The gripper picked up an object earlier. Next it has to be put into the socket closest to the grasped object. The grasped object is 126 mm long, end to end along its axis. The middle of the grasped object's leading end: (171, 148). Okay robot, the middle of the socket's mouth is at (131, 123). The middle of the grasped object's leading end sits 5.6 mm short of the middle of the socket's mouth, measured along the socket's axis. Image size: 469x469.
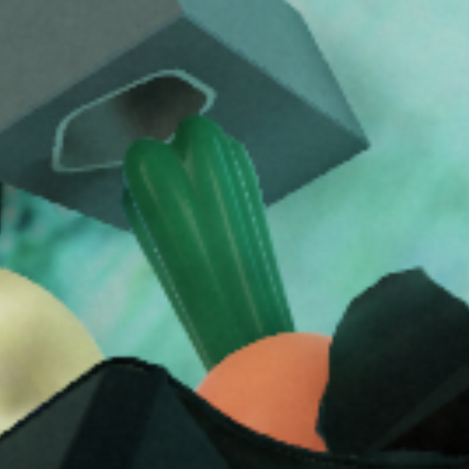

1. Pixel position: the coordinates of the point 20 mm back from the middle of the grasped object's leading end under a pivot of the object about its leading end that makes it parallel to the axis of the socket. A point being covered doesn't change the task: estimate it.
(234, 289)
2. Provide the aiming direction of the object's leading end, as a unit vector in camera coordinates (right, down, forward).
[-0.33, -0.67, 0.67]
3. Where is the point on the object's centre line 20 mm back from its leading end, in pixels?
(228, 279)
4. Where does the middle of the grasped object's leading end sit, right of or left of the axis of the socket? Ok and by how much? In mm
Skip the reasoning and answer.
3.4 mm right
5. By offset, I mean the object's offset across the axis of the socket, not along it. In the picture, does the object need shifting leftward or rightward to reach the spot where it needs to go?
It needs shifting leftward.
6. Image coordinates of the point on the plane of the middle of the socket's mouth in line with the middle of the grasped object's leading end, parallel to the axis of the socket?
(154, 112)
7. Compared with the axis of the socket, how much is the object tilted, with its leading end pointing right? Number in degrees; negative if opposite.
0.7
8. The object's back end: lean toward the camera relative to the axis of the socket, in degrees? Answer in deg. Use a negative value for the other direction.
10.1
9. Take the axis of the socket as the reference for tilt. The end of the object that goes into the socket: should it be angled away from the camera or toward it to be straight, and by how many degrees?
Toward the camera, 10.1°
